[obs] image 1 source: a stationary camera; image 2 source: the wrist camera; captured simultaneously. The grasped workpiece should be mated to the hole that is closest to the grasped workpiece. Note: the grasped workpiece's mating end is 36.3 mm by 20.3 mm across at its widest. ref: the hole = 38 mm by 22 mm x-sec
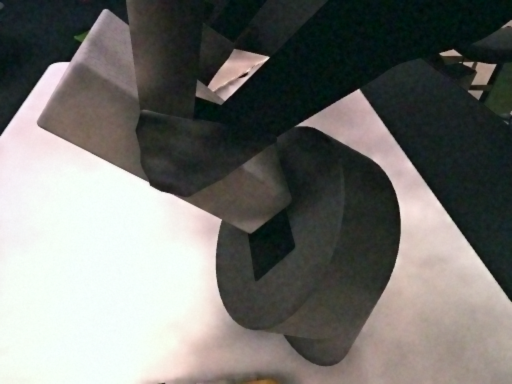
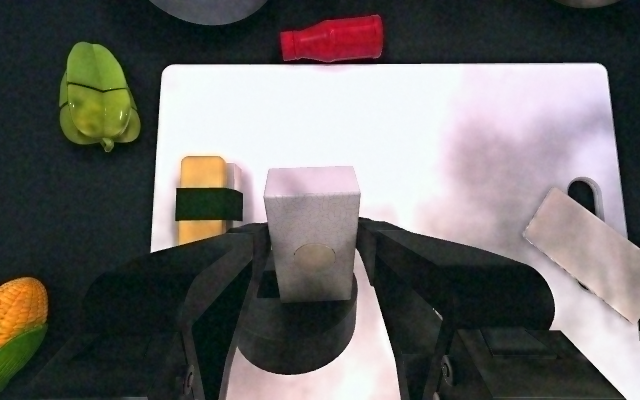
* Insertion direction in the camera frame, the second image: [0.01, 0.90, 0.45]
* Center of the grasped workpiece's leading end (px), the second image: (315, 285)

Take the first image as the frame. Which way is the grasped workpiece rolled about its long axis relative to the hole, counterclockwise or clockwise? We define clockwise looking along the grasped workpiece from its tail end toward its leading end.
Counterclockwise
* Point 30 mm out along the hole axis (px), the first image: (188, 194)
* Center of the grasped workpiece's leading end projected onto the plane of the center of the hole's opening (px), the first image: (268, 185)
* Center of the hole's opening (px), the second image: (293, 282)
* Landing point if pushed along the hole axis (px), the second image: (315, 289)
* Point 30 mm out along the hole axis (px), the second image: (289, 238)
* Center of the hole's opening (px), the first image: (265, 220)

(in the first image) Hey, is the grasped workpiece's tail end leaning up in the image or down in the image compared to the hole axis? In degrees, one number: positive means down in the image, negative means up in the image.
-9

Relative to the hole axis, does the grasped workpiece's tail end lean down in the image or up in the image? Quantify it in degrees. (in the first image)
Up, 9°
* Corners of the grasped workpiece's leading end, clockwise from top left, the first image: (238, 168), (272, 137), (294, 202), (250, 235)
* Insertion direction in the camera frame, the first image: [0.82, 0.32, 0.48]
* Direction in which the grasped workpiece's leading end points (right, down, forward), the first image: [0.70, 0.43, 0.57]
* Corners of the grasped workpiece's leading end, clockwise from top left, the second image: (283, 272), (346, 269), (350, 300), (280, 304)

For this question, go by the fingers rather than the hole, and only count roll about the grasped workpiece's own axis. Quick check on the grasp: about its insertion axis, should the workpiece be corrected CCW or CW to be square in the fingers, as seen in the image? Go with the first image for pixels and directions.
CW

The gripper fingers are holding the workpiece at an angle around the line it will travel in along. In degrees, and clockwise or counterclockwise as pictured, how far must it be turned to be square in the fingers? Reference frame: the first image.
2 degrees, clockwise
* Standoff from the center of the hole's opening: 3 mm

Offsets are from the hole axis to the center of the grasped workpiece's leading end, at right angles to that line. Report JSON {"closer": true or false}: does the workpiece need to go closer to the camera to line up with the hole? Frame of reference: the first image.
{"closer": true}

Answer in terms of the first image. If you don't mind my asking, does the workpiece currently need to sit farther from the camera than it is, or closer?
closer

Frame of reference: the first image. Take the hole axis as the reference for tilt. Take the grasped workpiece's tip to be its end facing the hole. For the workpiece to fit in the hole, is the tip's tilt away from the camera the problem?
Yes

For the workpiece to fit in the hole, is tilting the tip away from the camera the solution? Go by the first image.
No
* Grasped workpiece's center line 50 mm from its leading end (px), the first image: (142, 105)
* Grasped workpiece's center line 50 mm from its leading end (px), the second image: (312, 216)
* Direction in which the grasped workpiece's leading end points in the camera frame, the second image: [0.01, 0.79, 0.61]
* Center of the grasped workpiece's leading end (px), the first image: (262, 183)

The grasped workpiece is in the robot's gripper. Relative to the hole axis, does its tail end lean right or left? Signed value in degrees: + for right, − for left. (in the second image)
-1

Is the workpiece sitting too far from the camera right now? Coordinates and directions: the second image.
No

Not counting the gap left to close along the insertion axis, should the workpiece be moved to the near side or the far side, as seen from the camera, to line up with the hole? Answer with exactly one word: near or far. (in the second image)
far
